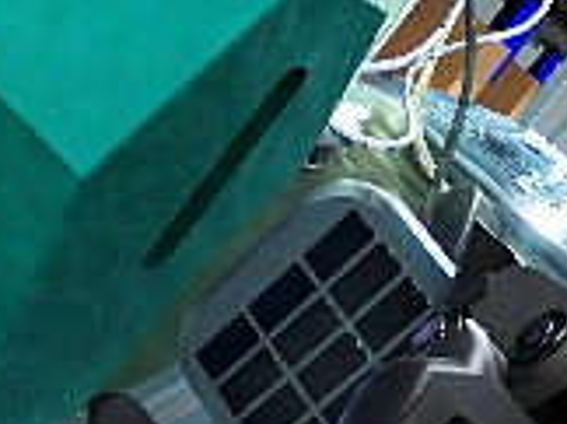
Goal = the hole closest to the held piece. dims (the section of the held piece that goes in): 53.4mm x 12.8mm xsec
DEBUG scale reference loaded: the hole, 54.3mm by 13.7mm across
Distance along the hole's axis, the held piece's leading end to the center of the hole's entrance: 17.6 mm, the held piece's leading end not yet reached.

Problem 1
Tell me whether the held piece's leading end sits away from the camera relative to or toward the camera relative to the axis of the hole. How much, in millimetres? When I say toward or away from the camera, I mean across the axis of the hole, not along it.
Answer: Hard to tell from this view: somewhere between 7 mm toward and 3 mm away. I'd look again from closer, or from another side.
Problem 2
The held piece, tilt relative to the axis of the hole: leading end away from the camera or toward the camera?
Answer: away
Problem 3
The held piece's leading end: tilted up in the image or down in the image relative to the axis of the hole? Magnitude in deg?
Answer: 10 deg up
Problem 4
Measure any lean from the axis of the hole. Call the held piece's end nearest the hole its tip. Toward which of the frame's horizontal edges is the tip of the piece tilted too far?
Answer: Toward the top edge
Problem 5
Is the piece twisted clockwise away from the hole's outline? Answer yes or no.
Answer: Yes
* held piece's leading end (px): (260, 248)
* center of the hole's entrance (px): (221, 173)
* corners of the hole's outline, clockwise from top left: (291, 64), (313, 70), (161, 267), (130, 274)
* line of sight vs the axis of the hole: 73 deg
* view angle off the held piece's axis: 67 deg
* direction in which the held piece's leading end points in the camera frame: [-0.52, -0.71, 0.48]
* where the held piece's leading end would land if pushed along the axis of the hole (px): (196, 189)
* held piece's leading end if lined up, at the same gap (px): (284, 230)
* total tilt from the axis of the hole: 15 deg
